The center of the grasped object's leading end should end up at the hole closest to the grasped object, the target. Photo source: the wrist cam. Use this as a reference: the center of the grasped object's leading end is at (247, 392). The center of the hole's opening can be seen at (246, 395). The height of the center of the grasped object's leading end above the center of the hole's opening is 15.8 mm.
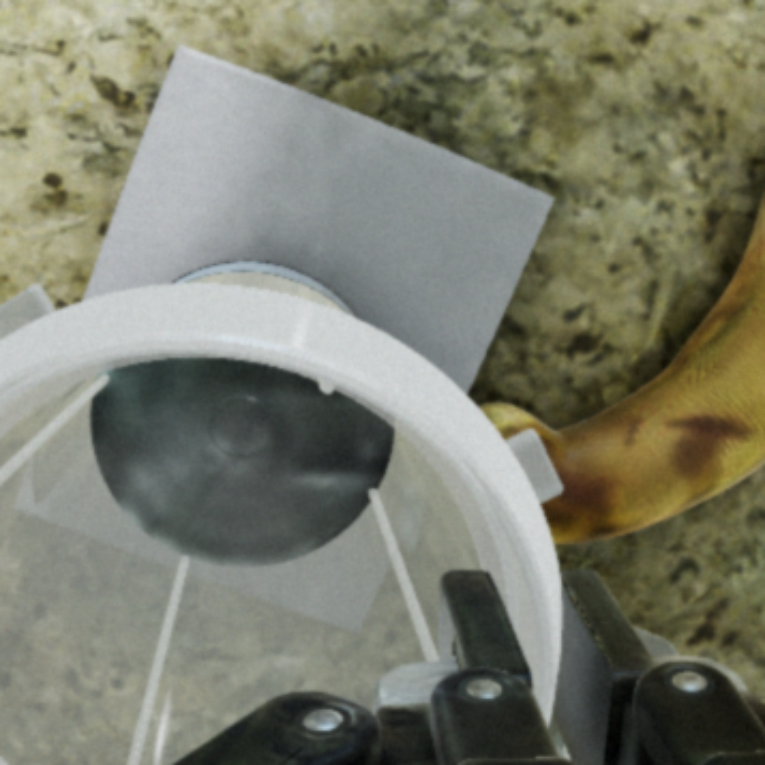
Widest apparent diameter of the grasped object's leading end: 264 px
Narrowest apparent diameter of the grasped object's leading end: 253 px
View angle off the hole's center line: 14°
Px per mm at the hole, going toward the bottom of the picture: 3.4
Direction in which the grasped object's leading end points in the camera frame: [-0.01, -0.37, 0.93]
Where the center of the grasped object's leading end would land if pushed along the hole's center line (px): (249, 379)
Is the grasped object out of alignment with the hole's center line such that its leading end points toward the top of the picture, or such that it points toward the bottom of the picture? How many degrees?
Up, 1°
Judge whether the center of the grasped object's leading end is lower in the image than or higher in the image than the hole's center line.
Higher
